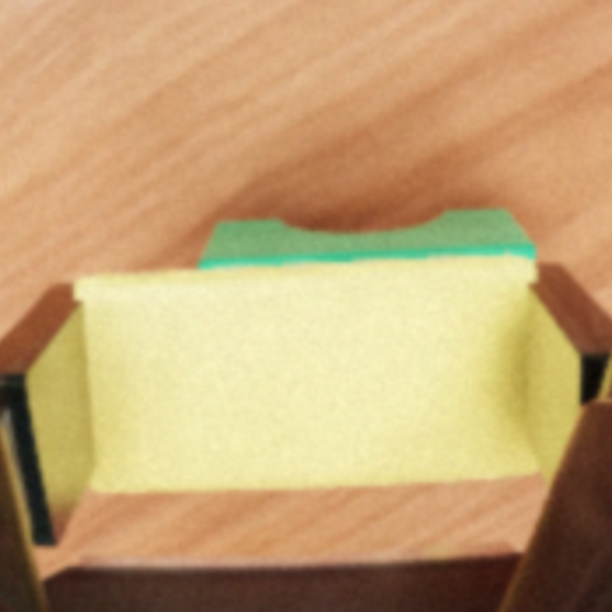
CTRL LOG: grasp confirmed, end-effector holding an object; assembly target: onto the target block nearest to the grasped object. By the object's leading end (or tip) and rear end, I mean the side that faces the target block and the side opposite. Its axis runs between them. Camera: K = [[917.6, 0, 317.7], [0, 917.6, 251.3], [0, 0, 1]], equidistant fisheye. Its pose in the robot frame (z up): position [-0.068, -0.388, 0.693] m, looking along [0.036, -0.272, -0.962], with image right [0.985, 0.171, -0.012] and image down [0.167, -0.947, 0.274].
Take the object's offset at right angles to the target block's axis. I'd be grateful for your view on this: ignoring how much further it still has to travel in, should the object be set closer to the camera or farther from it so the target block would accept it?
farther
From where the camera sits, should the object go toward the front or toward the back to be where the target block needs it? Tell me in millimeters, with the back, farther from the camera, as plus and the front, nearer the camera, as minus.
+8.0 mm
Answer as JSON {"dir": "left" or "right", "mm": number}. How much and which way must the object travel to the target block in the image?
{"dir": "right", "mm": 10.0}
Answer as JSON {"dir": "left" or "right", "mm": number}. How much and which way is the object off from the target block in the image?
{"dir": "left", "mm": 10.0}
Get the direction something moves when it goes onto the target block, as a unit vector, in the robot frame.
[0.00, 0.00, -1.00]
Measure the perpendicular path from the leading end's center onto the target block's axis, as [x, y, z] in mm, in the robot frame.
[11.5, -5.6, 0.0]
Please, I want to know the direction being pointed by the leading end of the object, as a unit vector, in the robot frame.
[0.04, -0.24, -0.97]
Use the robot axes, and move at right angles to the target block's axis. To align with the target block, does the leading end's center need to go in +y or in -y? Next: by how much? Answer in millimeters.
-y, 5.6 mm
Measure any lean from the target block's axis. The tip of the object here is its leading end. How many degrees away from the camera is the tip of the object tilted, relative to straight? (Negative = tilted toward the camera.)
14°
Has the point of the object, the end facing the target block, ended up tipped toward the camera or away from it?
Away from it
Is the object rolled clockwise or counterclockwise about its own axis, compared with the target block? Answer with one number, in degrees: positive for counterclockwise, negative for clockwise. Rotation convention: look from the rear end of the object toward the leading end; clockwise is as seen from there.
0
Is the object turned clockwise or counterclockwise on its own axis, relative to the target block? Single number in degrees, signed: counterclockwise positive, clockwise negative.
0
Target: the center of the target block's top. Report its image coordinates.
(370, 330)
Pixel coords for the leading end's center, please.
(309, 363)
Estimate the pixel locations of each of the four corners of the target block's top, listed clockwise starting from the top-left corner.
(194, 260), (538, 243), (535, 394), (210, 411)
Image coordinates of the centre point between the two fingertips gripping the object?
(307, 328)
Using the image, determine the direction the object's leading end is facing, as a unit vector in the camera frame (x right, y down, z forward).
[0.01, -0.03, 1.00]
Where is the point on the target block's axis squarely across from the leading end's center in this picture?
(380, 411)
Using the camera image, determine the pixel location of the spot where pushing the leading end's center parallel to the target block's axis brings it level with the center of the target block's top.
(313, 290)
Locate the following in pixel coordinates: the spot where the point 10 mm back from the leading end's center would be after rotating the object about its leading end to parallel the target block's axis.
(307, 392)
